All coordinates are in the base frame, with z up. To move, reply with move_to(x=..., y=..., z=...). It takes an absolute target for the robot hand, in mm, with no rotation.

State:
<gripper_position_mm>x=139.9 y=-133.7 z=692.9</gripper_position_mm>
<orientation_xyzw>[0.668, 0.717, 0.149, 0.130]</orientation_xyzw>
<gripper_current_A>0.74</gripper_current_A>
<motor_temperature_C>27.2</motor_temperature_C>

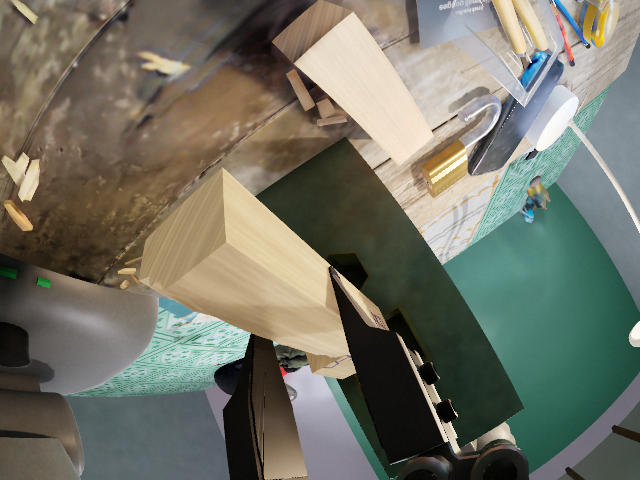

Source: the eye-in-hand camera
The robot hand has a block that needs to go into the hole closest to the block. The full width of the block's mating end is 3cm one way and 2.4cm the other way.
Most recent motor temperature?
27.2 C
